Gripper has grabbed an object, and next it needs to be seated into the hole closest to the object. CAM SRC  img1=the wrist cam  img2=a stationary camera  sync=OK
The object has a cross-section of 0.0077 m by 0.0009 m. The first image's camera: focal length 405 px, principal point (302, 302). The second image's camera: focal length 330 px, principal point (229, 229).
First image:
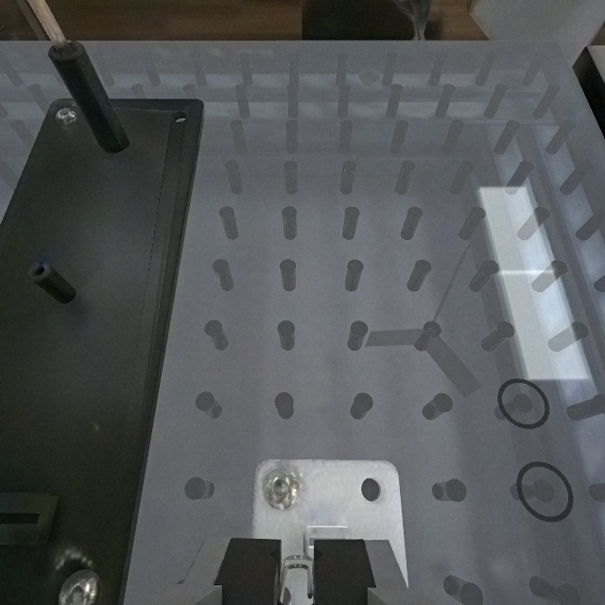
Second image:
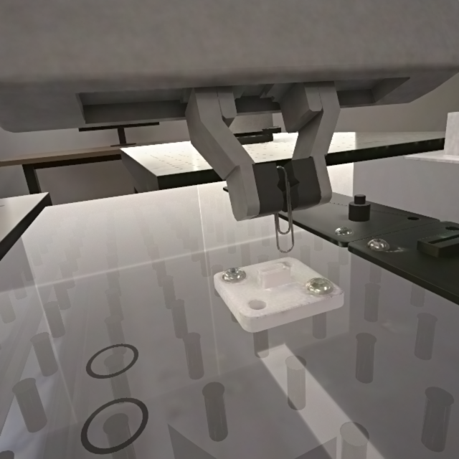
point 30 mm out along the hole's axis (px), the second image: (269, 193)

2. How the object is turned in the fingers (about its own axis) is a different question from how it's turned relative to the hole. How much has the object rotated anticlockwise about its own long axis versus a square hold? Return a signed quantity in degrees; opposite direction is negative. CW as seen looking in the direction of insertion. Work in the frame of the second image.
0.4
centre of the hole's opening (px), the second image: (273, 268)
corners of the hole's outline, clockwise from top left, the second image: (260, 269), (282, 264), (285, 266), (263, 272)
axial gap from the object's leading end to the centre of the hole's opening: 4.0 mm

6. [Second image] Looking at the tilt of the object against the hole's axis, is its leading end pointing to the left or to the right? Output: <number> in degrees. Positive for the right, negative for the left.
2.4

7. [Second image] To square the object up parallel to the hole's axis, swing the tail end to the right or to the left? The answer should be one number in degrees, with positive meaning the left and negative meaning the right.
-2.4
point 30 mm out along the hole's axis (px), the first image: (337, 557)
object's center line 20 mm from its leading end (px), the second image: (282, 203)
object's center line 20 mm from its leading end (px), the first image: (296, 582)
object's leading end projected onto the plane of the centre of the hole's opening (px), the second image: (286, 262)

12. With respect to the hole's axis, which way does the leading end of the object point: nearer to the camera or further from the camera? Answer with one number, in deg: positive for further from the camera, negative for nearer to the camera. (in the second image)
-5.7

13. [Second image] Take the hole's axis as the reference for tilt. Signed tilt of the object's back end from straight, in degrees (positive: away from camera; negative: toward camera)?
+5.7°
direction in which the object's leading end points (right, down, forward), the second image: [0.11, 0.97, 0.21]
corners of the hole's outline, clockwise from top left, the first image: (309, 537), (348, 538), (348, 548), (309, 548)
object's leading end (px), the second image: (286, 253)

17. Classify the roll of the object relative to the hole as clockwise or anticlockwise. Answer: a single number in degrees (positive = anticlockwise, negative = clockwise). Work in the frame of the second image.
-0.1
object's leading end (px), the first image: (298, 556)

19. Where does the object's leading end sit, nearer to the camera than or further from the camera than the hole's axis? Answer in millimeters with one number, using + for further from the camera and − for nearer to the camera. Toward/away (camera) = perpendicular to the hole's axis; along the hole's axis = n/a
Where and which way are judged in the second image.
5.6

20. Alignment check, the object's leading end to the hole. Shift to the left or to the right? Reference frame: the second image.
left
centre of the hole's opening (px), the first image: (328, 543)
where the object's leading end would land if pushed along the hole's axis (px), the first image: (299, 555)

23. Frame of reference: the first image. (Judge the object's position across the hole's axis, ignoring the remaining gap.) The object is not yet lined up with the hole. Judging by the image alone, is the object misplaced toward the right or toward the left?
Toward the left

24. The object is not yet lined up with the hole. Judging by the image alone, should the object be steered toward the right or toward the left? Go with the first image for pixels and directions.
Toward the right
